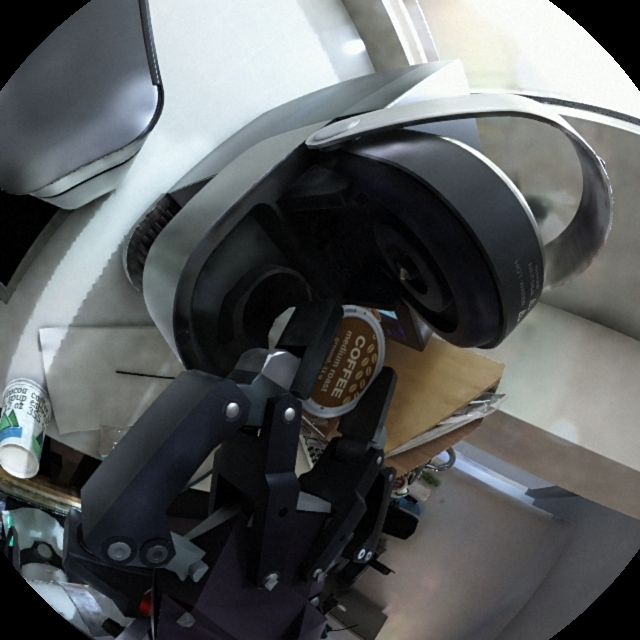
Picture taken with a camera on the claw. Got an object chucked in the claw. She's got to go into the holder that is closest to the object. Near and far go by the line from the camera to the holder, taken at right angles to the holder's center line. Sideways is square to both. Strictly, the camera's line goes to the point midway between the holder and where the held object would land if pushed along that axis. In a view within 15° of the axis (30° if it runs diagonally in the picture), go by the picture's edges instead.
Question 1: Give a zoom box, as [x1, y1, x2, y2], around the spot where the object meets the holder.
[210, 220, 420, 430]
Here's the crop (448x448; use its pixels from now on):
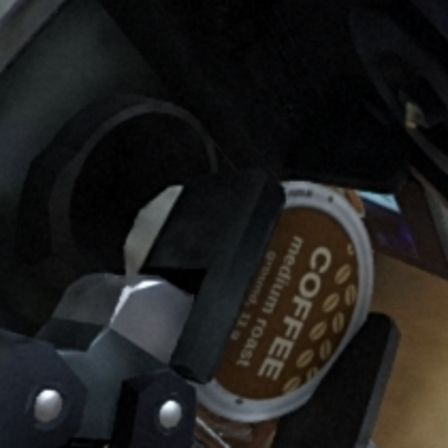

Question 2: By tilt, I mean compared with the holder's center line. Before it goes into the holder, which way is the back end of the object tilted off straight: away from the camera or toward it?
The back end is tilted 15° toward the camera.

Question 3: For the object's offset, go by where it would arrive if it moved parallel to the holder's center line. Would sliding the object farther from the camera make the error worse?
Yes

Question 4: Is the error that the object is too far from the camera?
Yes

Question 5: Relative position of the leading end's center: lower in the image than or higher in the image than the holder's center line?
lower
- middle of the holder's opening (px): (145, 199)
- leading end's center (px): (185, 252)
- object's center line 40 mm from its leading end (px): (273, 300)
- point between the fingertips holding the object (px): (314, 250)
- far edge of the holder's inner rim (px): (198, 229)
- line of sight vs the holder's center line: 41°
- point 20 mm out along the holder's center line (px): (196, 224)
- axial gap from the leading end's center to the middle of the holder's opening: 7.8 mm
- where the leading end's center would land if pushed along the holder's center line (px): (167, 242)
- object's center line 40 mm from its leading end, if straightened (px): (301, 314)
